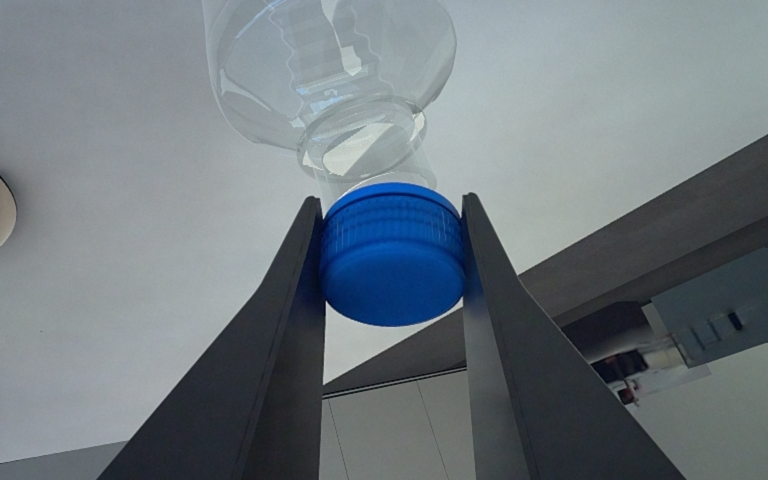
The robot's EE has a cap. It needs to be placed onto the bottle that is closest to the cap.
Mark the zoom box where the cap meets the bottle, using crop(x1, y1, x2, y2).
crop(320, 90, 560, 330)
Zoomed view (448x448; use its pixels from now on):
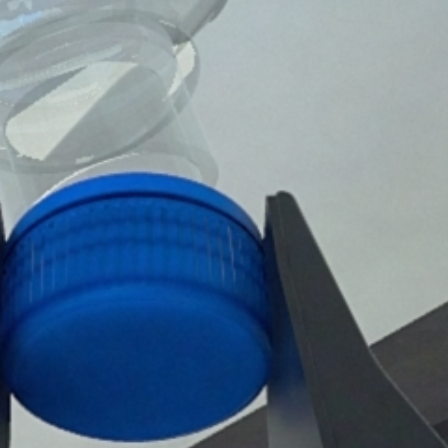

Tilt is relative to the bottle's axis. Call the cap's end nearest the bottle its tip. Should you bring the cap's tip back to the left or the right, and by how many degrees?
The left, 13°

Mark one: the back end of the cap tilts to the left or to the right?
left

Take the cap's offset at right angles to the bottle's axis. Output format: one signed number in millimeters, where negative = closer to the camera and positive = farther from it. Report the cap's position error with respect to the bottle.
1.8

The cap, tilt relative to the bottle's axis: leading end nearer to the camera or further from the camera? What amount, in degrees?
further, 18°

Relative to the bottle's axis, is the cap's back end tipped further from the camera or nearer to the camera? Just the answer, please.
nearer
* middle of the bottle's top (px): [117, 207]
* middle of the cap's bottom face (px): [134, 265]
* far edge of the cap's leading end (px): [151, 340]
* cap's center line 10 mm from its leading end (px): [136, 330]
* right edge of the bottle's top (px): [219, 171]
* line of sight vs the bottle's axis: 63°
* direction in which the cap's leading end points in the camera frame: [-0.02, -0.77, 0.64]
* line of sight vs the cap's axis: 50°
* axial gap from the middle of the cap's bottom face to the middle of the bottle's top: 7.3 mm
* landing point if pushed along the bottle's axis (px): [116, 214]
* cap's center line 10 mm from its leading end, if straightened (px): [159, 338]
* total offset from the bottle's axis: 1.9 mm
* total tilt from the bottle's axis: 22°
